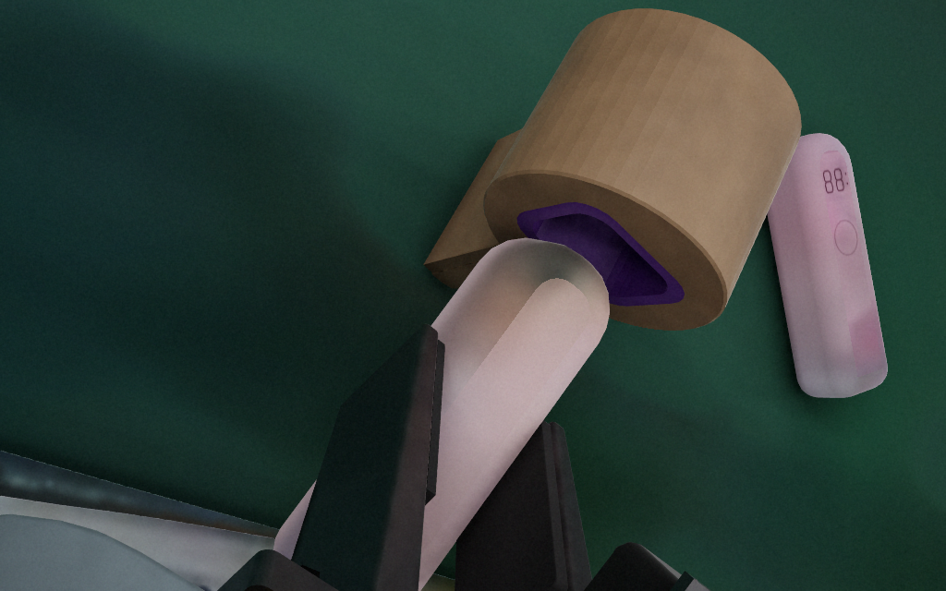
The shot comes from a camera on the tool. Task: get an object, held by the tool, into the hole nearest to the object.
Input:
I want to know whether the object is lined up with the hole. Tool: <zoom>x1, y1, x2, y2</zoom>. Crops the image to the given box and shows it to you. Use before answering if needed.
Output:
<zoom>380, 90, 790, 500</zoom>
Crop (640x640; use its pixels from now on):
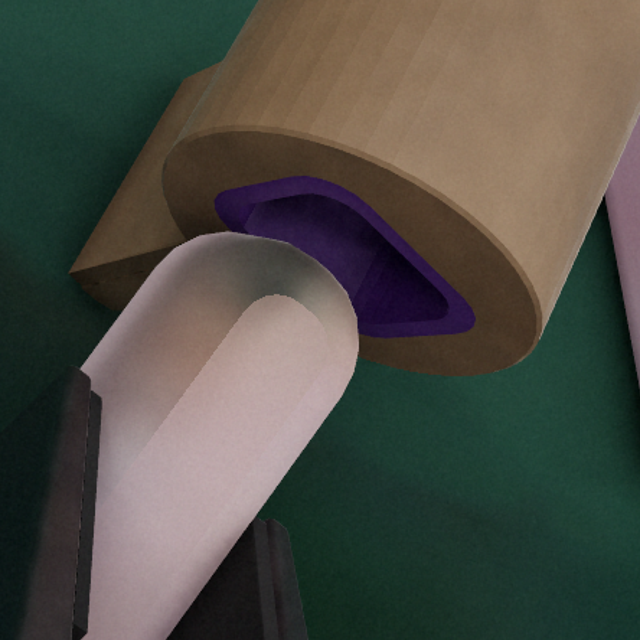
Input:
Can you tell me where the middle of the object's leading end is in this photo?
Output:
(300, 259)
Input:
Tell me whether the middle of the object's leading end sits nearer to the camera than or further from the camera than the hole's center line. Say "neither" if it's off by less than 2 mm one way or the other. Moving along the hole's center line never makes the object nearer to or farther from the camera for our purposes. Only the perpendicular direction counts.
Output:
neither
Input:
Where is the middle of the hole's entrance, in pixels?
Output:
(342, 262)
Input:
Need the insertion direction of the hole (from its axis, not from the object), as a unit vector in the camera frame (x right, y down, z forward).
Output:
[0.46, -0.81, 0.36]
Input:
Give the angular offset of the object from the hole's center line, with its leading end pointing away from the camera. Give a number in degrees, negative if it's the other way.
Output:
-14
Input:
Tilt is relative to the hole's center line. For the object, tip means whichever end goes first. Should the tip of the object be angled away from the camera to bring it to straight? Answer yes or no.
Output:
yes
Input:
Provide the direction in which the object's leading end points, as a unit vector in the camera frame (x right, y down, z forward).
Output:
[0.59, -0.80, 0.11]
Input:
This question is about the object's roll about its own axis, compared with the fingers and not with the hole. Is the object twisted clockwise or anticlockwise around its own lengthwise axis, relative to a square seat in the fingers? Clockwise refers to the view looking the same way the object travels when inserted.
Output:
Clockwise
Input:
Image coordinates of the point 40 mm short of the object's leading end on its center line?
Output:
(140, 477)
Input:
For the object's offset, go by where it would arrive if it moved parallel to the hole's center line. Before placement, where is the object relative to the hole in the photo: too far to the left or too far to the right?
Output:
It's too far to the left.
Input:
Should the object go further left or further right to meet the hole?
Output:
right
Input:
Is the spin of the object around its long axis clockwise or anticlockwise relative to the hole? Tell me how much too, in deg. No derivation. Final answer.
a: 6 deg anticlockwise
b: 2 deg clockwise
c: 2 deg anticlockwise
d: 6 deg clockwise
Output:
a
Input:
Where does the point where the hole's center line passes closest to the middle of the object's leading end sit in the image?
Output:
(334, 278)
